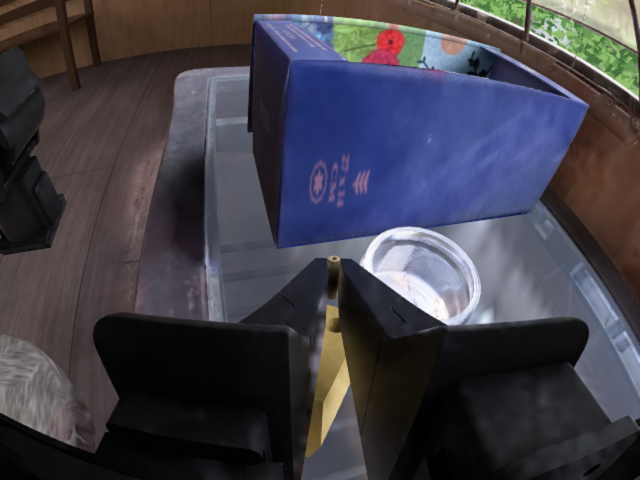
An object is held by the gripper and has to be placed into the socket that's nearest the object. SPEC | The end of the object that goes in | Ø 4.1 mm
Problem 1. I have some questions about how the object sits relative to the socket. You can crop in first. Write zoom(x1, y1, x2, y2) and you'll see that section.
zoom(260, 240, 420, 400)
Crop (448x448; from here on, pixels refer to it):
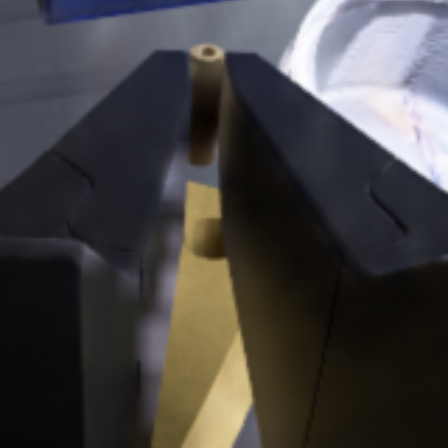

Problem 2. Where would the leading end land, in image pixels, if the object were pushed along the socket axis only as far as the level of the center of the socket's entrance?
(194, 264)

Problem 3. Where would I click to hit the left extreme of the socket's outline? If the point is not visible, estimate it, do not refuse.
(181, 236)

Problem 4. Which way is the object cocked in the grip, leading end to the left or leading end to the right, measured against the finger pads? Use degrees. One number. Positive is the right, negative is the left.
0

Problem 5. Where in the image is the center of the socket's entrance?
(213, 238)

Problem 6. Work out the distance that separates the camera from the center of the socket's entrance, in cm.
13.2 cm

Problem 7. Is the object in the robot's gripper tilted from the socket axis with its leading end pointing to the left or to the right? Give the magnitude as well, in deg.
left, 1 degree

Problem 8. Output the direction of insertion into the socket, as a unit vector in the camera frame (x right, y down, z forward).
[-0.02, 0.90, 0.45]

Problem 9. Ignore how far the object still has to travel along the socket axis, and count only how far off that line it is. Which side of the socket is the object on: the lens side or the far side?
the lens side

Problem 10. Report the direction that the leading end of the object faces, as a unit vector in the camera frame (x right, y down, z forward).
[-0.04, 0.89, 0.46]

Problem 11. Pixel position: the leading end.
(199, 158)

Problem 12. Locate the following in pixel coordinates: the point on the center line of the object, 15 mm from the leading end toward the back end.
(206, 55)

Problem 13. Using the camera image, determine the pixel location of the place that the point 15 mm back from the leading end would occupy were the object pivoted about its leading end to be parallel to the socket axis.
(205, 54)
